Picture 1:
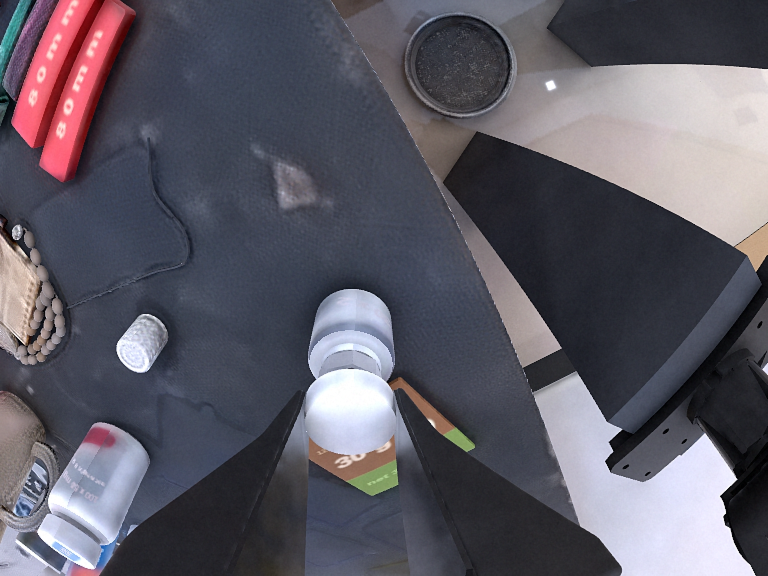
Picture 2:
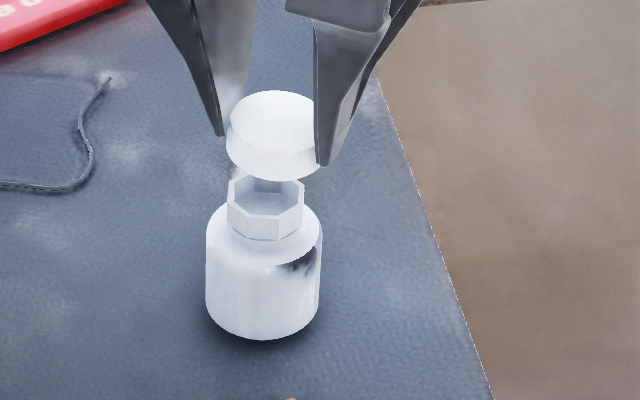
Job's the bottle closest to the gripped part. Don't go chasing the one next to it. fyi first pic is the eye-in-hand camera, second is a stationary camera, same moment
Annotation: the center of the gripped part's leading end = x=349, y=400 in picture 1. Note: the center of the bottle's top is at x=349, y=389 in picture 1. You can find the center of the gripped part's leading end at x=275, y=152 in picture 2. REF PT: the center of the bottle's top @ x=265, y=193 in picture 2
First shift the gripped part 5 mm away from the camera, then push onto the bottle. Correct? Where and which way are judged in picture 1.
No. Swing the gripped part's back end 3° left and 2° away from the camera, pivoting on its leading end. Then make that move, and guide it straight on.
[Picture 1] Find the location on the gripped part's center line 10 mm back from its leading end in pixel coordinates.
x=350, y=423
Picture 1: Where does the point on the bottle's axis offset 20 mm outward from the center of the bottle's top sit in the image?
x=346, y=434
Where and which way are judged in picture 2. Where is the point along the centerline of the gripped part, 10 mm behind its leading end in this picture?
x=279, y=123
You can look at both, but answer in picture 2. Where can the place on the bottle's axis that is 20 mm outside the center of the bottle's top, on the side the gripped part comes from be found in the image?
x=267, y=136
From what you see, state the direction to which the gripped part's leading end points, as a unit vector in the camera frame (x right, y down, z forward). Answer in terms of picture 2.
[-0.10, 0.75, 0.65]
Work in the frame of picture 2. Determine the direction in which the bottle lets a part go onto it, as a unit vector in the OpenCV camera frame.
[-0.03, 0.75, 0.66]
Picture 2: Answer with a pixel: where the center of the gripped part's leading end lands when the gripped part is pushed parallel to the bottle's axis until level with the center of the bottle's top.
x=275, y=182
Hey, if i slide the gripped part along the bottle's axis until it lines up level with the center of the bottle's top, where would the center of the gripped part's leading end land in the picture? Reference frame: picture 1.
x=351, y=377
